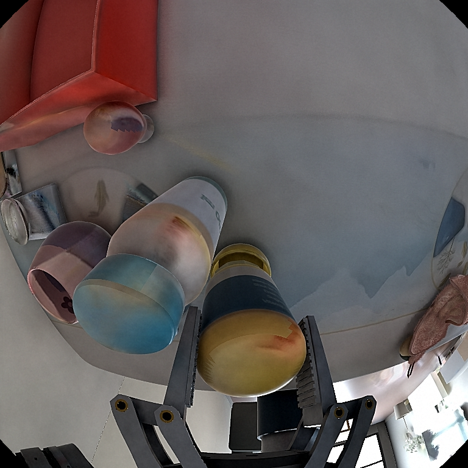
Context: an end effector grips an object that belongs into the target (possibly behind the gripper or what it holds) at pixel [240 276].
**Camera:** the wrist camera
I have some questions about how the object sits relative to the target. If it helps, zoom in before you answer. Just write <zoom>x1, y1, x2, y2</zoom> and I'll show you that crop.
<zoom>150, 220, 390, 460</zoom>
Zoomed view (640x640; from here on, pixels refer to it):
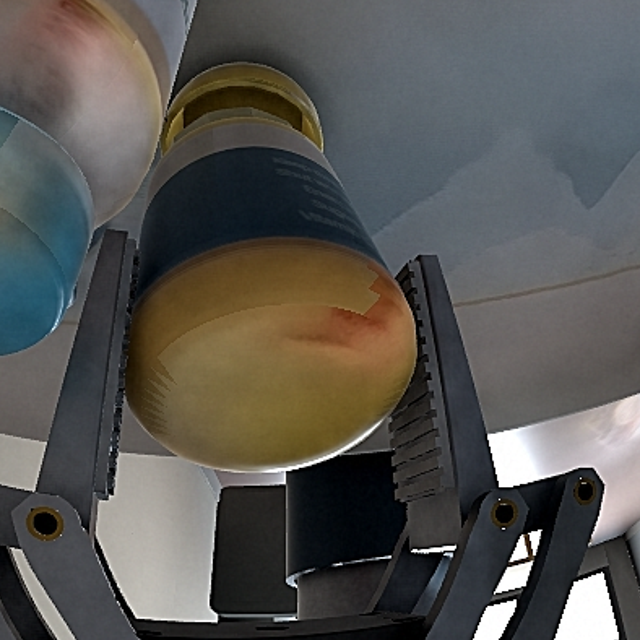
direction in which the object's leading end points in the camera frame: [-0.05, -0.20, 0.98]
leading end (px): (237, 177)
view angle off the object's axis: 26°
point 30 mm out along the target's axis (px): (238, 203)
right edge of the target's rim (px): (316, 154)
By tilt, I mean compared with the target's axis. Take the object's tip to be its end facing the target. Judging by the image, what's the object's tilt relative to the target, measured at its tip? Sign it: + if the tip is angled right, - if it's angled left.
-6°
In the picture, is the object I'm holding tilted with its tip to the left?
Yes
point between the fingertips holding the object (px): (269, 262)
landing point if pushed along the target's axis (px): (238, 156)
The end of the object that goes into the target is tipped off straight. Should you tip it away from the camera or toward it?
toward
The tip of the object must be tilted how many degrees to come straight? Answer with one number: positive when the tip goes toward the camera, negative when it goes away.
+13°
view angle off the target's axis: 36°
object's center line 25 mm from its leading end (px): (242, 211)
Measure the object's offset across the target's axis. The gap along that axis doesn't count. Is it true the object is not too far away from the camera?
No
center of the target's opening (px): (241, 151)
